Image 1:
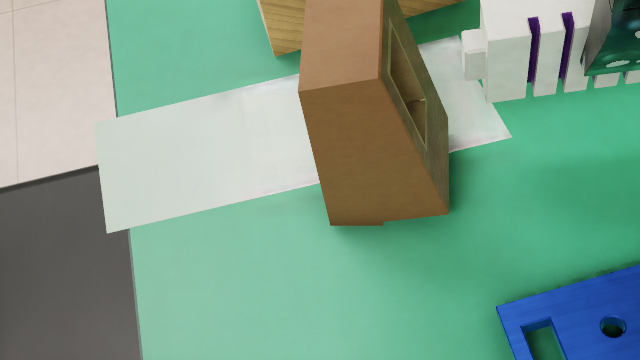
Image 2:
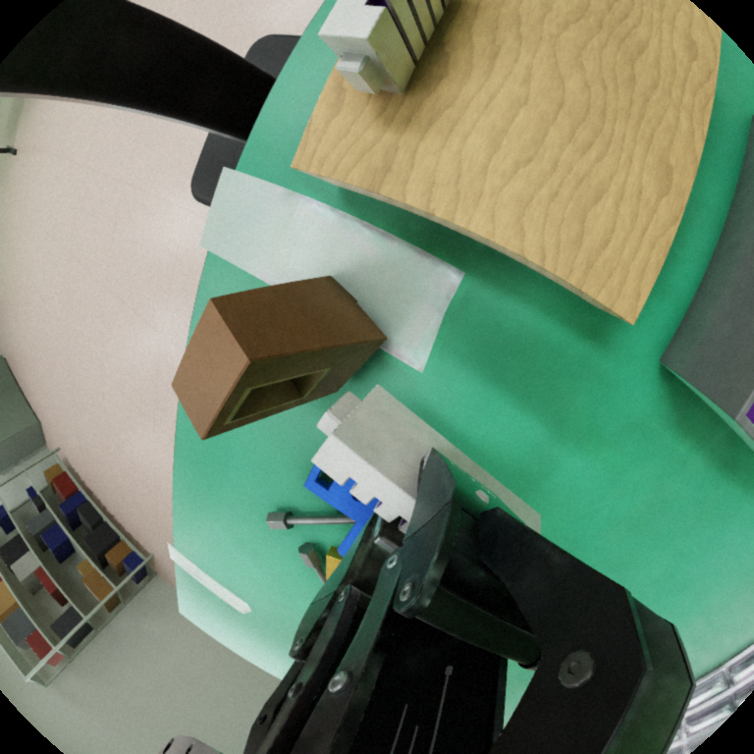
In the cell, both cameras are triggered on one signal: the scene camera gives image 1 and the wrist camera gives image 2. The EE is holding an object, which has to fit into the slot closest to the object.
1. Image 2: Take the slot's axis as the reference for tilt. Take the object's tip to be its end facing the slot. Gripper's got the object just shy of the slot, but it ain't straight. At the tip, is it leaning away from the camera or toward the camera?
Toward
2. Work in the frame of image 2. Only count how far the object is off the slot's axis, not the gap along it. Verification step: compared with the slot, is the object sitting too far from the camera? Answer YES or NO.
NO
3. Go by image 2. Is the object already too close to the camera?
Yes
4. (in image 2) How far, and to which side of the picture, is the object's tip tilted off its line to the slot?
12.7° to the left
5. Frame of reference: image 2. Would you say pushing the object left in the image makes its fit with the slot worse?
No
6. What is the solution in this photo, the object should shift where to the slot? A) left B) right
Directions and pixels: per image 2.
A
